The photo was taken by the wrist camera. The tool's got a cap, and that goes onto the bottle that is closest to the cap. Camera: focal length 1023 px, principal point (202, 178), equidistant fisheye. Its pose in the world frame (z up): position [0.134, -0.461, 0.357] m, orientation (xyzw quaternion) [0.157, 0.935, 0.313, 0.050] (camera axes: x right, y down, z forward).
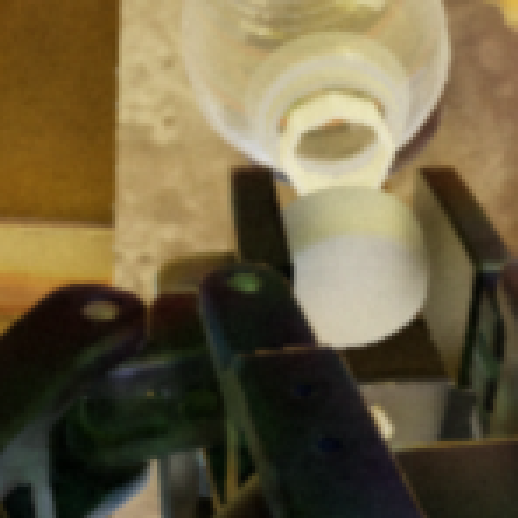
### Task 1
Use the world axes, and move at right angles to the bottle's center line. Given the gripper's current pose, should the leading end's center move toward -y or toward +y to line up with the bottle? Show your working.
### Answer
Move to the right ≈ 2.5 mm, along [-0.99, 0.11, 0.00]
Move further from the camera ≈ 5.6 mm, along [0.11, 0.99, 0.00]
y: 2.5 × 0.11 + 5.6 × 0.99 = 5.8 mm
Answer: +y
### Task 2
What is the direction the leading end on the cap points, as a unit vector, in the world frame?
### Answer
[0.03, 0.02, -1.00]
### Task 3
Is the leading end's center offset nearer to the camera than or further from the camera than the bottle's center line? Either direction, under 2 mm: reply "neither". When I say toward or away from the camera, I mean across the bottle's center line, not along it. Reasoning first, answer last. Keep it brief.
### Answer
Leading end at (341, 250), bottle at (339, 159)
Gap along the axis ≈ 33.1 mm
Pushed straight on, it lands at (322, 139)
Its miss has a component of 22.7 px nearer to the camera
Scale that way ≈ 4.09 px/mm
Offset = 22.7 / 4.09 = 5.6 mm
Answer: nearer
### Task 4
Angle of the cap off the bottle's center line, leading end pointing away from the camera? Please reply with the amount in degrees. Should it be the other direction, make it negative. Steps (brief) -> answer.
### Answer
Leading end at (341, 250)
10 mm back along its center line: (349, 289)
If it were straight, that would be at (348, 290)
The difference has a component of 1.1 px nearer to the camera
At about 4.4 px/mm, that's 1.1 / 4.4 = 0.2 mm
Its rear end leans asin(0.2 / 10) = 1° that way, so its leading end points further from the camera
Answer: +1
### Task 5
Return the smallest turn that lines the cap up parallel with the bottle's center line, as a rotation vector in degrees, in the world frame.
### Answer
[-1, 2, 0]
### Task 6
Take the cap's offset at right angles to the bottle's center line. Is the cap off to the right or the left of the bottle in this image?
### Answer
The left
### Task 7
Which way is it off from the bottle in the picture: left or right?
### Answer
Left
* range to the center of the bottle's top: 20.5 cm
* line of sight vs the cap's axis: 40°
